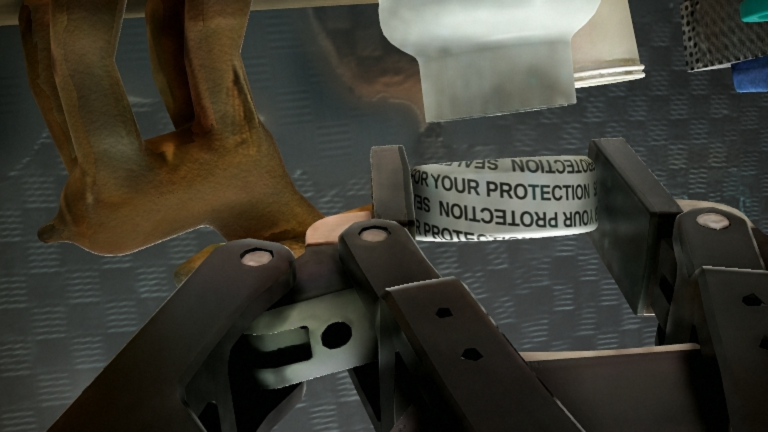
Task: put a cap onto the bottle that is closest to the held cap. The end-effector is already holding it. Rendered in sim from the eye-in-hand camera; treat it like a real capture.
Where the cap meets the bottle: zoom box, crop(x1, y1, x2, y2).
crop(300, 0, 650, 350)
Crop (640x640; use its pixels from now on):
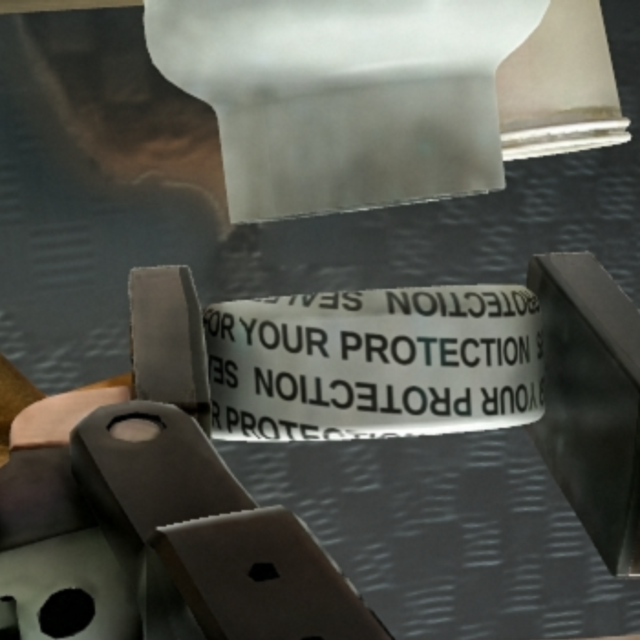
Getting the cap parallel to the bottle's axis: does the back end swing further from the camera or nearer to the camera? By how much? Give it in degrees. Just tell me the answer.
4° further
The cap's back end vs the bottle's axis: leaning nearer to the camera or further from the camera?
nearer
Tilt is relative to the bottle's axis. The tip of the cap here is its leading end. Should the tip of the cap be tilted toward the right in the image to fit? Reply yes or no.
no
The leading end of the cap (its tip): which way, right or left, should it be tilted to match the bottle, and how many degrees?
Left, 3°
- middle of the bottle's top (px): [366, 207]
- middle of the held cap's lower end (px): [362, 296]
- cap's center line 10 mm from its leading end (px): [367, 382]
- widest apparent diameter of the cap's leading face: 341 px
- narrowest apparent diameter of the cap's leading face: 12 px
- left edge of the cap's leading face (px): [195, 306]
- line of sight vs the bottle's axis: 89°
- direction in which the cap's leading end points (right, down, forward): [-0.06, -1.00, -0.03]
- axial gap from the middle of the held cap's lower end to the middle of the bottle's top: 10.1 mm
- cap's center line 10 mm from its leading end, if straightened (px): [371, 381]
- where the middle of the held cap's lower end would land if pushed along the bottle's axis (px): [352, 208]
